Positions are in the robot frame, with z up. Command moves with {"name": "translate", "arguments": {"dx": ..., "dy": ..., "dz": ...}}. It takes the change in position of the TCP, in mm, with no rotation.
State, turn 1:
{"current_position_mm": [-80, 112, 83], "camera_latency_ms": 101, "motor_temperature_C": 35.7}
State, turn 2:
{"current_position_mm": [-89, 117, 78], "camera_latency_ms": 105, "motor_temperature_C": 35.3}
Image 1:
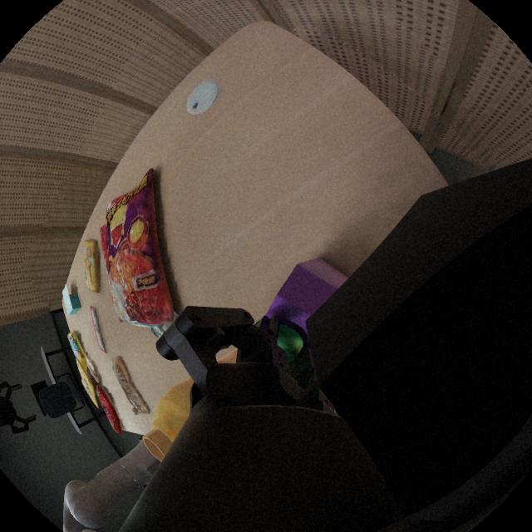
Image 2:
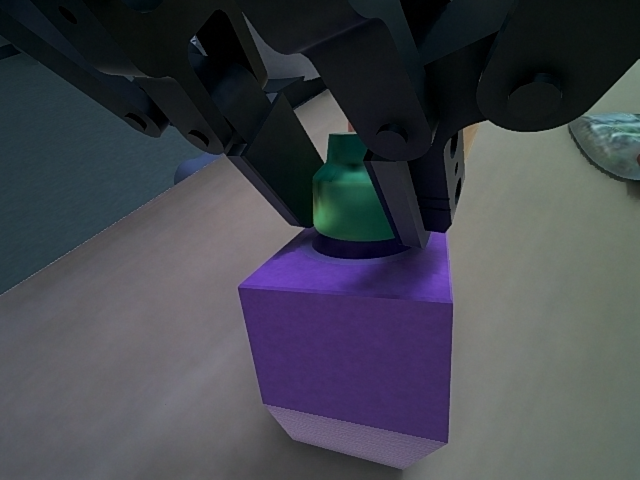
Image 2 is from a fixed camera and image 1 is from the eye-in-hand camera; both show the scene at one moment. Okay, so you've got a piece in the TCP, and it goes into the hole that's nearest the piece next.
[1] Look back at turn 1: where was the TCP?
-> [-80, 112, 83]
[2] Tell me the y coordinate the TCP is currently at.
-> 117
